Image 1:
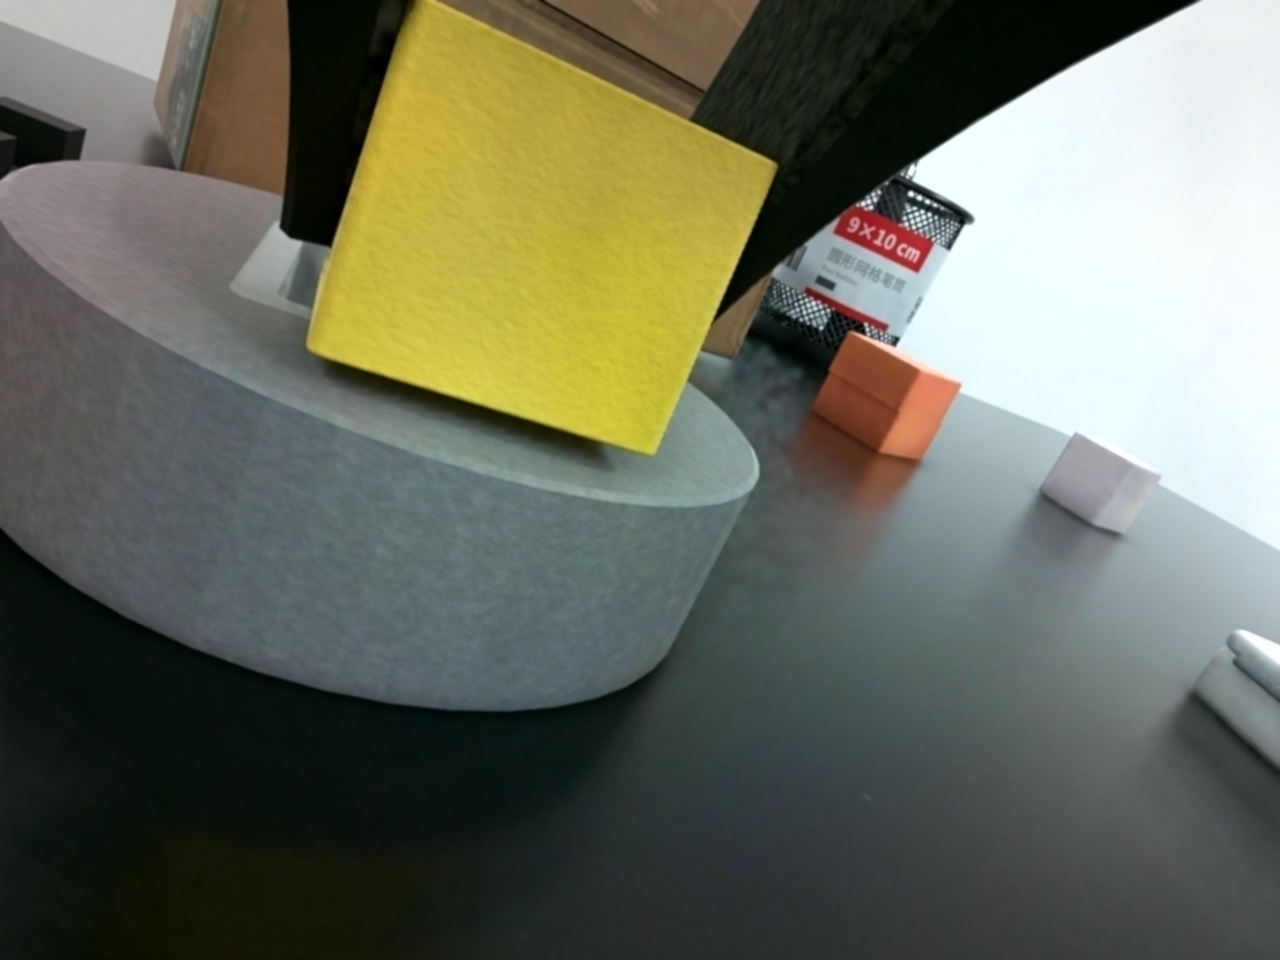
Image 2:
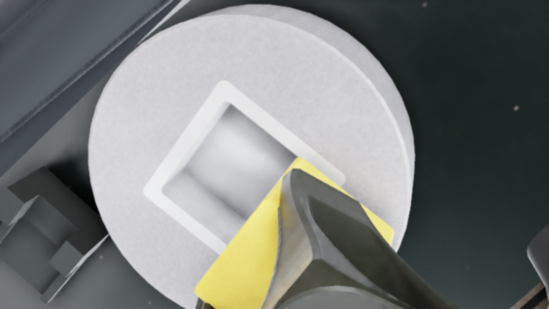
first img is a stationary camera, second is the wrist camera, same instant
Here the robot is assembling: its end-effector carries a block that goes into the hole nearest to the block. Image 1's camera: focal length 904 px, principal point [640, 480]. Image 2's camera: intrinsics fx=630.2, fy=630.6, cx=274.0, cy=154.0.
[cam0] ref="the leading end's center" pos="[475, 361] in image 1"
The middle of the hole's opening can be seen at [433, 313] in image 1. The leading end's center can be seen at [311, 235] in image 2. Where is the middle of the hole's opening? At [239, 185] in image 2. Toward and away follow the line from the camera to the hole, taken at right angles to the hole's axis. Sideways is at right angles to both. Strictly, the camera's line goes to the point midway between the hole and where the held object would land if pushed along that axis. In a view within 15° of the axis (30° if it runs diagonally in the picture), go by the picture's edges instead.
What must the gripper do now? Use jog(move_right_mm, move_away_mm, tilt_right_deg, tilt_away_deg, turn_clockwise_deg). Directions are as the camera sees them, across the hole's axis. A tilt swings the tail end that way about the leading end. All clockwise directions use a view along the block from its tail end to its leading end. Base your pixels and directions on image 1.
jog(-6.6, 24.4, 1, -2, 1)
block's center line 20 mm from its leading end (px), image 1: [537, 187]
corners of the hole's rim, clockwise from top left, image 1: [305, 235], [542, 325], [582, 403], [275, 296]
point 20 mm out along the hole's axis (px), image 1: [486, 171]
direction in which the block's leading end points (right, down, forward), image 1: [-0.38, 0.88, 0.28]
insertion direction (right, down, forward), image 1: [-0.41, 0.86, 0.31]
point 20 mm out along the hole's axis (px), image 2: [217, 213]
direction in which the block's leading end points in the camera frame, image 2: [0.28, -0.31, 0.91]
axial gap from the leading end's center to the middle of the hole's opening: 2.4 mm
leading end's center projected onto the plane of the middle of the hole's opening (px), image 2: [312, 231]
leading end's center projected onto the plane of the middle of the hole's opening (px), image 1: [467, 380]
